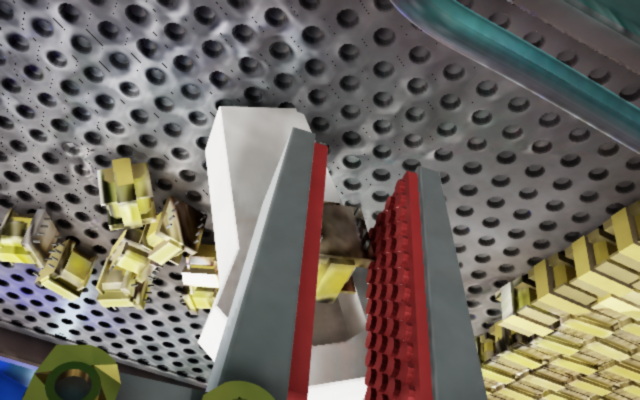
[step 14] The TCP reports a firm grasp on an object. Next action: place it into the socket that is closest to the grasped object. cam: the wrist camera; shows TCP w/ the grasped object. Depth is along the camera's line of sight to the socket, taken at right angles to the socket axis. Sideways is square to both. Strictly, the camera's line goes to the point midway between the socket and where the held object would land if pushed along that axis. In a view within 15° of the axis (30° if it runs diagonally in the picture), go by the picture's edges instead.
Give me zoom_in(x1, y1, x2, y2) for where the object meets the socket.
zoom_in(210, 150, 410, 350)
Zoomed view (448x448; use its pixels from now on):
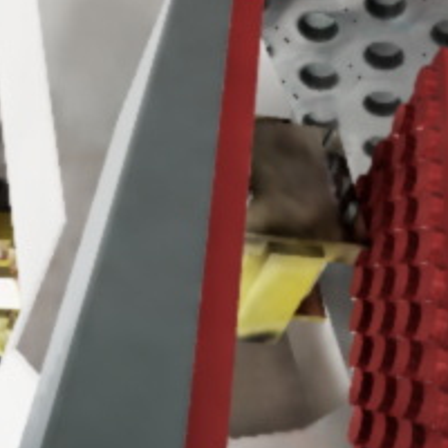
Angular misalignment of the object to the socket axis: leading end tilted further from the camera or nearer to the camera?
nearer
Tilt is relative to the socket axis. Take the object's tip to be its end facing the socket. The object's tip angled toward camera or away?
toward
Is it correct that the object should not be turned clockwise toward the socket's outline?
Yes
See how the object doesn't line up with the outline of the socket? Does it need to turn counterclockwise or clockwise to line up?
counterclockwise
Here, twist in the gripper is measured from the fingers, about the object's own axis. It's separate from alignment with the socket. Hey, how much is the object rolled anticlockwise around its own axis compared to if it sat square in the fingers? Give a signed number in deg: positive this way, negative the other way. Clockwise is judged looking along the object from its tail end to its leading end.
13
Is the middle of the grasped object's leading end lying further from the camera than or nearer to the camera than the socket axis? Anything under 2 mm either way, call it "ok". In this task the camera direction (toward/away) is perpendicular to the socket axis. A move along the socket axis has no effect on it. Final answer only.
further
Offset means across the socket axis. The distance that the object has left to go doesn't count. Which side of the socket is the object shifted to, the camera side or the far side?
The far side, 3 mm.
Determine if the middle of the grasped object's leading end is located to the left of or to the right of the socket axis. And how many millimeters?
left, 3 mm
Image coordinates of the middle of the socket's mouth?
(238, 326)
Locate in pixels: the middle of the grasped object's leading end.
(235, 269)
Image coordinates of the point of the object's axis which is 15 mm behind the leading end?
(288, 170)
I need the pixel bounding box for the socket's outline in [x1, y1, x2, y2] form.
[124, 226, 350, 437]
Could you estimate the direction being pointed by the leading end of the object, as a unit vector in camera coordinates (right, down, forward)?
[-0.33, 0.69, 0.65]
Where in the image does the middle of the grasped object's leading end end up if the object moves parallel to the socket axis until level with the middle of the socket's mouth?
(223, 287)
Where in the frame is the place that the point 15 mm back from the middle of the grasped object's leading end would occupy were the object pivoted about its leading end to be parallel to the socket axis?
(288, 190)
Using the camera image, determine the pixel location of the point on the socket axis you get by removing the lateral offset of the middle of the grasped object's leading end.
(250, 309)
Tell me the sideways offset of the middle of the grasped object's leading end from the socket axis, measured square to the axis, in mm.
4 mm
